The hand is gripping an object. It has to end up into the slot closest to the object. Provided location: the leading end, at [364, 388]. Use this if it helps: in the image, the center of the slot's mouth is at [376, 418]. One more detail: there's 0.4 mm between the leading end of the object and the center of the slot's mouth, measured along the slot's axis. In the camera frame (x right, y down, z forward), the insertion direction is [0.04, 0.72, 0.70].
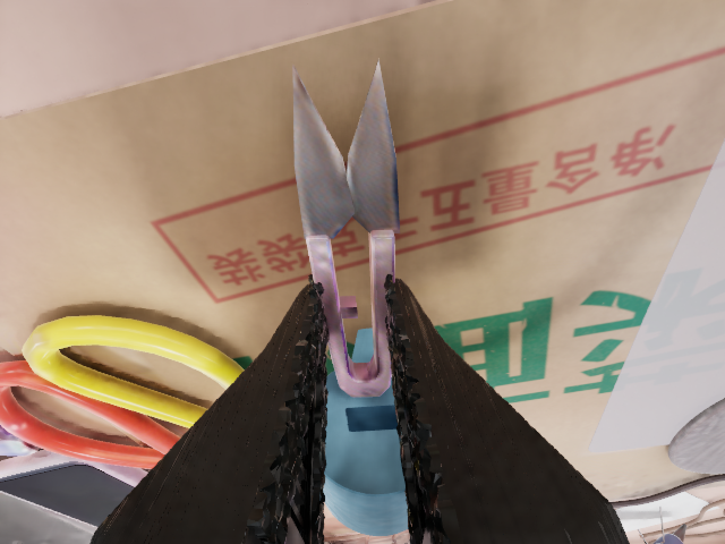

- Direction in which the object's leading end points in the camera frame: [0.06, 0.73, 0.68]
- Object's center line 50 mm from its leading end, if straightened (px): [357, 289]
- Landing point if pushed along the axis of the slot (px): [364, 388]
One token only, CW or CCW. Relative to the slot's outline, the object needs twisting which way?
CCW
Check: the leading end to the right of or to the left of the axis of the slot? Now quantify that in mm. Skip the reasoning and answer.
Left, 3.3 mm
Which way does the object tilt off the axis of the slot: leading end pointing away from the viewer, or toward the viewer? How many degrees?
Toward, 1°
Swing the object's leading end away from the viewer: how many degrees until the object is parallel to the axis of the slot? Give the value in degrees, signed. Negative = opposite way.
1
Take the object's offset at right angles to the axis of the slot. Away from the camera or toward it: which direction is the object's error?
Away from the camera.
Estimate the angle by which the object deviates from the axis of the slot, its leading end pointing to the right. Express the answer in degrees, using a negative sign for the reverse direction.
1
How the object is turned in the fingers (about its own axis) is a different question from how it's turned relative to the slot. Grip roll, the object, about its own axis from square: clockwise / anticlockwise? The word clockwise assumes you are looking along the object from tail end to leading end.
Clockwise
